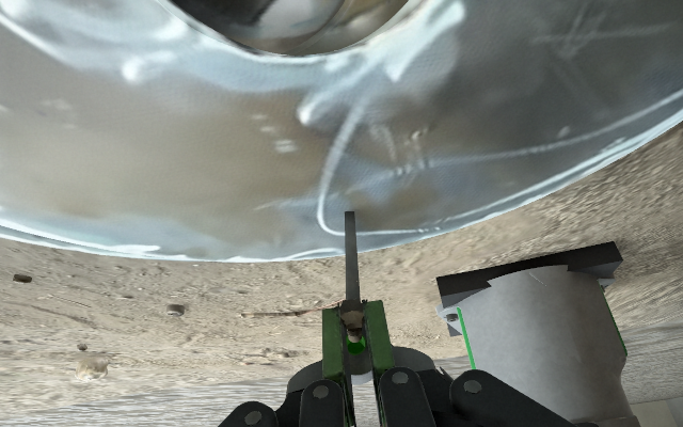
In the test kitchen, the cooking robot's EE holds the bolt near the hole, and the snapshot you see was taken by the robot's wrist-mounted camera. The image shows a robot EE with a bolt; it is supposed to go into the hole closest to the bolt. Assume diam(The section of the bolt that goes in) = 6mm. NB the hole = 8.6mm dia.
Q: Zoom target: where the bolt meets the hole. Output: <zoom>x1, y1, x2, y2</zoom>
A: <zoom>300, 270, 410, 380</zoom>
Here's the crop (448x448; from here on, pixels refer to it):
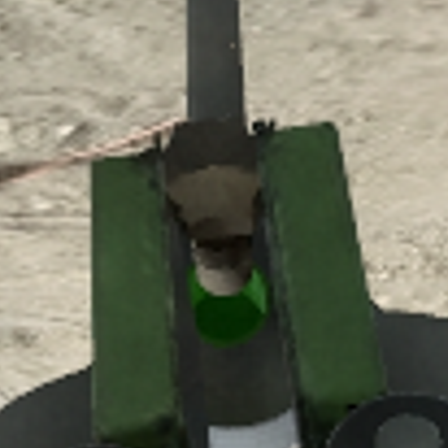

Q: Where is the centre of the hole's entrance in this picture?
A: (224, 298)

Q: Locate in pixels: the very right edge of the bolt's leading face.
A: (253, 268)

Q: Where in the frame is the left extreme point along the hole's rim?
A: (183, 298)

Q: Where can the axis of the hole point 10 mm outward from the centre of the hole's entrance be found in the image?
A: (222, 275)

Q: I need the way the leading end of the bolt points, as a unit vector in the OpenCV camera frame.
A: [0.07, 0.62, 0.78]

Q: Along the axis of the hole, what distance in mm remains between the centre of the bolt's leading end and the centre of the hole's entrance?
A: Unclear when looking along the axis: about 0 to 7 mm. A side view would settle it.

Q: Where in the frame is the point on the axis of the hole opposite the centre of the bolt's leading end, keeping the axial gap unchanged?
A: (223, 292)

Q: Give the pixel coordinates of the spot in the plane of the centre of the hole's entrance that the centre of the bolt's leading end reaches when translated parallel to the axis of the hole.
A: (225, 275)

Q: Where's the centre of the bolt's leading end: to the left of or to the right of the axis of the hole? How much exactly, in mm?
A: right, 0.1 mm

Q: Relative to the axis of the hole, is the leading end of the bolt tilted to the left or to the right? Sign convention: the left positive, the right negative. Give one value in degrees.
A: -1.5

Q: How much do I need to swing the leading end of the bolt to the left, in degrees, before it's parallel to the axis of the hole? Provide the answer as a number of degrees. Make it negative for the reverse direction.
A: +1.5

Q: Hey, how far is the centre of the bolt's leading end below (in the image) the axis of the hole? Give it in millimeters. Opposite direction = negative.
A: -2.4

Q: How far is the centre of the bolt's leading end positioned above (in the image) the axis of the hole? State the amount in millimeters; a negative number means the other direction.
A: +2.4

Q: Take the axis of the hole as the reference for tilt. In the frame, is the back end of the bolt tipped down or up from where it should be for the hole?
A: up

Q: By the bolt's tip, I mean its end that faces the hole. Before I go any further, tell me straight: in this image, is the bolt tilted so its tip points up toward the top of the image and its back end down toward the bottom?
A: No
